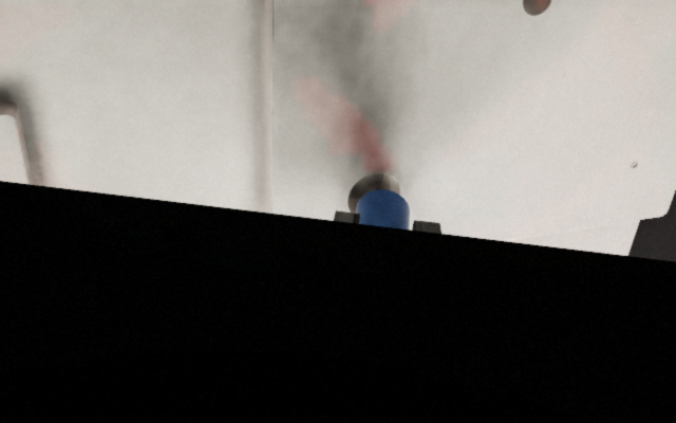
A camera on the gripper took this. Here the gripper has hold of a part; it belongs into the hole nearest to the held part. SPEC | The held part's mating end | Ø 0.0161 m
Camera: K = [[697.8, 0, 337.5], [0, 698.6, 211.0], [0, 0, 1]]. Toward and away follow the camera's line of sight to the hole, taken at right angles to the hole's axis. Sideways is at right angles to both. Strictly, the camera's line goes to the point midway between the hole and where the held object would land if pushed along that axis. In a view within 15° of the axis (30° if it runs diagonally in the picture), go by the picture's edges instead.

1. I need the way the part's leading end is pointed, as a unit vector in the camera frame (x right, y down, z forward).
[0.11, -0.64, 0.76]

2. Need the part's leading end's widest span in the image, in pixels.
54

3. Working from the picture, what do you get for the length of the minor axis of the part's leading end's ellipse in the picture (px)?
41

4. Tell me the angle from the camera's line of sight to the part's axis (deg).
40

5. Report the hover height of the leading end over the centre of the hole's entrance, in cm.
0.70

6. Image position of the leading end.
[383, 209]

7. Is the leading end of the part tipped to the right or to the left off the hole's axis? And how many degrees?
24° right

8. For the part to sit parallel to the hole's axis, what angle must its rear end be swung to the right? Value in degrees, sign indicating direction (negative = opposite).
24

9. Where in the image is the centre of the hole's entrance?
[374, 197]

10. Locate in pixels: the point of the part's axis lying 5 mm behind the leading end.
[382, 220]

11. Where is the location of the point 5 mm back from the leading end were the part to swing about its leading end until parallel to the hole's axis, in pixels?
[389, 218]

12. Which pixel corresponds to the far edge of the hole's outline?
[386, 214]

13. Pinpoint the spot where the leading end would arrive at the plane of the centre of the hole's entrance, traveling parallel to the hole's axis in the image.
[374, 198]

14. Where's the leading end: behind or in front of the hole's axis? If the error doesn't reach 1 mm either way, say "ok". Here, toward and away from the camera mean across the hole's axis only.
ok

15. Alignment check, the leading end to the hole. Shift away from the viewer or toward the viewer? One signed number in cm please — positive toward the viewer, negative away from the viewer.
0.04

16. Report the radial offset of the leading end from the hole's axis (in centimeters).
0.04
